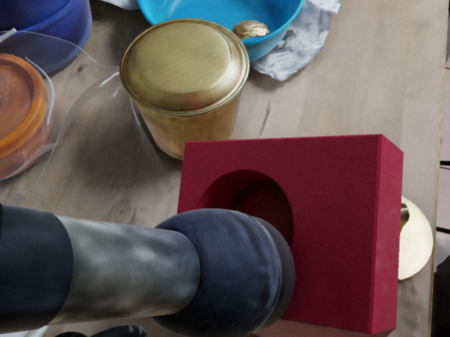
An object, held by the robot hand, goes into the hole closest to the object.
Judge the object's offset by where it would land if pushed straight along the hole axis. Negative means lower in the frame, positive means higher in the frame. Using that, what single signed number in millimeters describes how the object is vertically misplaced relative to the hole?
-17.4 mm
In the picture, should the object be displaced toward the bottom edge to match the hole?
No
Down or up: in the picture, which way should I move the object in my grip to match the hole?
up
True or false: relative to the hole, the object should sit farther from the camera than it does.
True
